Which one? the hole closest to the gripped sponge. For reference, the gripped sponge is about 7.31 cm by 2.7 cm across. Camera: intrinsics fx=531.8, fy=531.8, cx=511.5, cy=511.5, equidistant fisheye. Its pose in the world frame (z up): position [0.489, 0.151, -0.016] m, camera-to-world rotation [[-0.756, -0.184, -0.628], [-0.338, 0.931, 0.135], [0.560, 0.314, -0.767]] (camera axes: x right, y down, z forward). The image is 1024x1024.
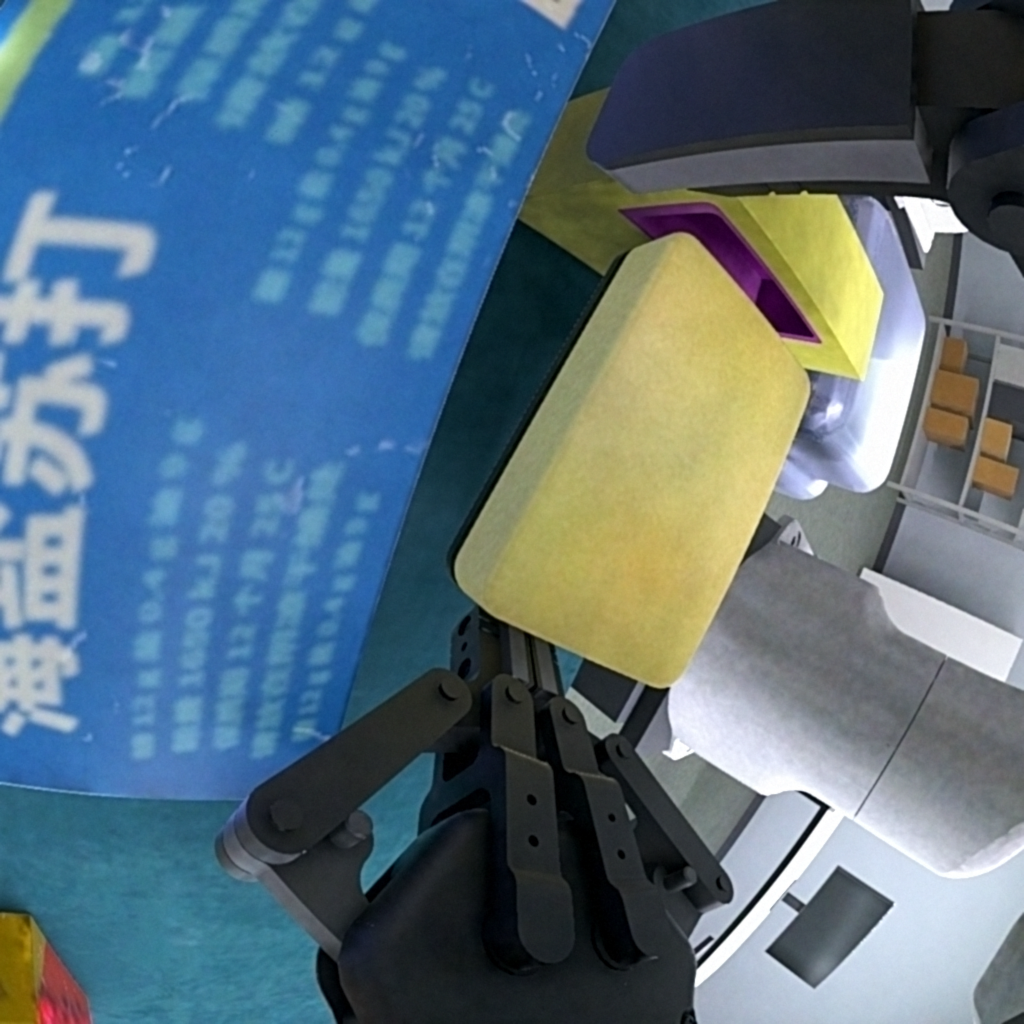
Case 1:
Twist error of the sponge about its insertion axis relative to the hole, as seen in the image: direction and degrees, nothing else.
counterclockwise 14°
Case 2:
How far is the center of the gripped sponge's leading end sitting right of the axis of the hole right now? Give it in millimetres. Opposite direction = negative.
0.2
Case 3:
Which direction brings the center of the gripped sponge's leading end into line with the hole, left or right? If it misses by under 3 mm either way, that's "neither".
neither
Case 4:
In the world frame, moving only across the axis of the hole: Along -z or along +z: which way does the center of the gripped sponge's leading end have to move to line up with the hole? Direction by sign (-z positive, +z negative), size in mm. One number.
0.1
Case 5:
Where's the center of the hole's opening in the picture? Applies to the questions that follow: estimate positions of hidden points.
[736, 281]
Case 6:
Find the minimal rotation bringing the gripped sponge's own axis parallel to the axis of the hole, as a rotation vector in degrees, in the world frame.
[-3, 0, 14]
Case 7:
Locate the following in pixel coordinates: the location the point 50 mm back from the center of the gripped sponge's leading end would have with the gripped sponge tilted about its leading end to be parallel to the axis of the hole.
[677, 461]
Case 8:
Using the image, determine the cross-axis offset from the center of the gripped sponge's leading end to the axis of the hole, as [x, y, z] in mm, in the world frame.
[0.2, 0.0, -0.1]
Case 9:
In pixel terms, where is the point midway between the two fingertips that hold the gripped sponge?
[502, 626]
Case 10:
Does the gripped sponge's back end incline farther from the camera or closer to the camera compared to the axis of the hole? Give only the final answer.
closer
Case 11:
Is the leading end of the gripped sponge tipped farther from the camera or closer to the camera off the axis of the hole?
farther
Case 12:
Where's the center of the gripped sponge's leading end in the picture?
[727, 312]
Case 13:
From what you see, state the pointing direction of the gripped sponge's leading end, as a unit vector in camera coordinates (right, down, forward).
[0.48, -0.87, 0.07]
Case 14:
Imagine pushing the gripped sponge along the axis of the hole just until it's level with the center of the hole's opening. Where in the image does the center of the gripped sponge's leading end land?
[736, 281]
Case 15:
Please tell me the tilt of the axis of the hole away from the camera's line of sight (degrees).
66 deg
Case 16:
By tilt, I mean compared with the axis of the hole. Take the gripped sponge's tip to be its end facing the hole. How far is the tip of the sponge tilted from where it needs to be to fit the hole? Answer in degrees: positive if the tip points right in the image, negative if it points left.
+6°
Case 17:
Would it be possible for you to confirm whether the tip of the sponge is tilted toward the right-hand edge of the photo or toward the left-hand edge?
It is tilted toward the right-hand edge.
